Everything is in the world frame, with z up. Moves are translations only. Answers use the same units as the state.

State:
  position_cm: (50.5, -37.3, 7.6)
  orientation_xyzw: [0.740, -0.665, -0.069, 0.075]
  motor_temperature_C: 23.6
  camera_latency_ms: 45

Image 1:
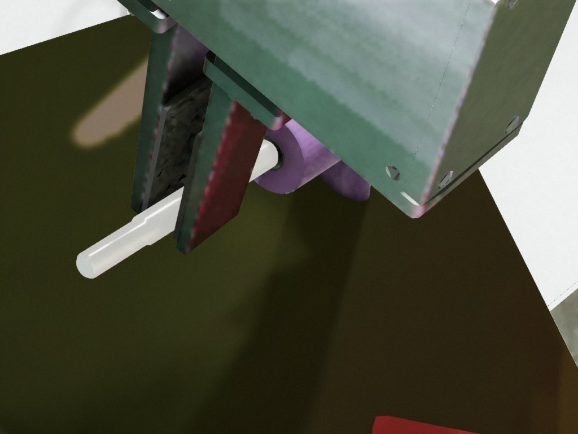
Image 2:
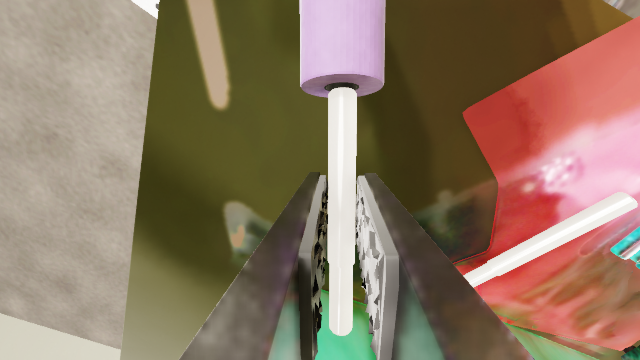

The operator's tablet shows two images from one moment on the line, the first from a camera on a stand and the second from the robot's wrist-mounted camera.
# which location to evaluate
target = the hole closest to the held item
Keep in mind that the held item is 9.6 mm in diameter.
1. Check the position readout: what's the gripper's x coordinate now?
50.5 cm
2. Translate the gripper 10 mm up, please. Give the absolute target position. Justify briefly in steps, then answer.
Now at (50.5, -37.3, 7.6)
Move by (0.0, 0.0, 1.0)
x: 50.5 + 0.0 = 50.5
y: -37.3 + 0.0 = -37.3
z: 7.6 + 1.0 = 8.6
So: (50.5, -37.3, 8.6)
